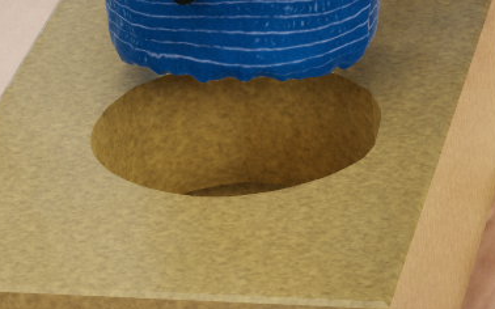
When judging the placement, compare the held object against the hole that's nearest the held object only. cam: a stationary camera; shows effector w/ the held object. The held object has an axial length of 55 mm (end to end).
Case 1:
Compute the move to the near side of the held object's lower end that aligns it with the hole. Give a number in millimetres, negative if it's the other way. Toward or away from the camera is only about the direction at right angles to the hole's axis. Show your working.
Leading end at (247, 42), hole at (238, 126)
Gap along the axis ≈ 6.0 mm
Pushed straight in, it lands at (250, 72)
Its miss has a component of 52.3 px to the far side
Scale that way ≈ 2.5 px/mm
Offset = 52.3 / 2.5 = 20.9 mm
So: 20.9

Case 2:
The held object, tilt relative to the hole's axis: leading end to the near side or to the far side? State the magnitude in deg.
Near side, 4 degrees

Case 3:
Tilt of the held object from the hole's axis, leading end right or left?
Left
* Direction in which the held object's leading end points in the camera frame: [0.04, 0.91, 0.42]
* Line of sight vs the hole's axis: 63 degrees
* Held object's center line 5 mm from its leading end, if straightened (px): (245, 17)
